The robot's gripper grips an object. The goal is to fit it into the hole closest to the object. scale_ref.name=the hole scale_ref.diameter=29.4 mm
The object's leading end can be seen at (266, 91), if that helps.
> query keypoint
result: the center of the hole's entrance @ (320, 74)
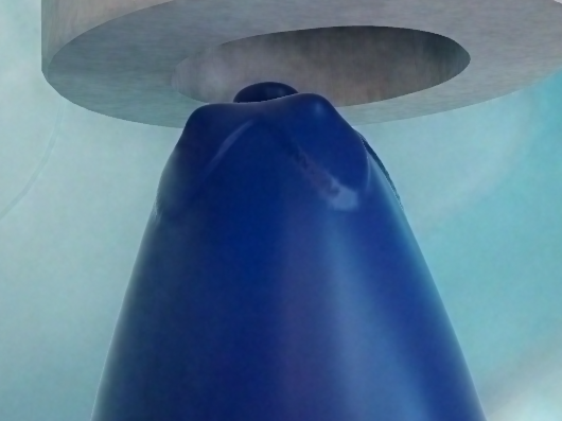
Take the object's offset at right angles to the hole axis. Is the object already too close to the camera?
No
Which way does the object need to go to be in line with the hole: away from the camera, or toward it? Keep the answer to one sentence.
It needs to go toward the camera.
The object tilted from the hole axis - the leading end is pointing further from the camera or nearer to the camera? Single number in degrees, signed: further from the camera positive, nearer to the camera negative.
14.2
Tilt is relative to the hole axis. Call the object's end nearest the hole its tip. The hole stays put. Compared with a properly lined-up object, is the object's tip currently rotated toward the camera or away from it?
The tip is rotated 14.2° away from the camera.
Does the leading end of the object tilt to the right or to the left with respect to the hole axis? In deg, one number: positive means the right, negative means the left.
-0.5
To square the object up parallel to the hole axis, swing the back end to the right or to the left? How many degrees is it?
0.5° left
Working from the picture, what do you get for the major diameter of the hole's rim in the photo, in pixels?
300
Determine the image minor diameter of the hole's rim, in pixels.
81
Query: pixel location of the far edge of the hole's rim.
(319, 108)
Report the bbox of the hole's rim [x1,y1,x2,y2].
[171, 25, 470, 109]
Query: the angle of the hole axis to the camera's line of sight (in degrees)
74.6
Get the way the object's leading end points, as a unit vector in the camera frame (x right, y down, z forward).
[-0.09, -0.89, 0.45]
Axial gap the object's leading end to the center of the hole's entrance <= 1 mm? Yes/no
yes
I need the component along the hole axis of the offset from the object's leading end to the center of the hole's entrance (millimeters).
0.4
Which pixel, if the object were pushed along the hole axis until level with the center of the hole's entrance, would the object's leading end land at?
(266, 87)
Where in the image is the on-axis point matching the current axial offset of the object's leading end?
(320, 78)
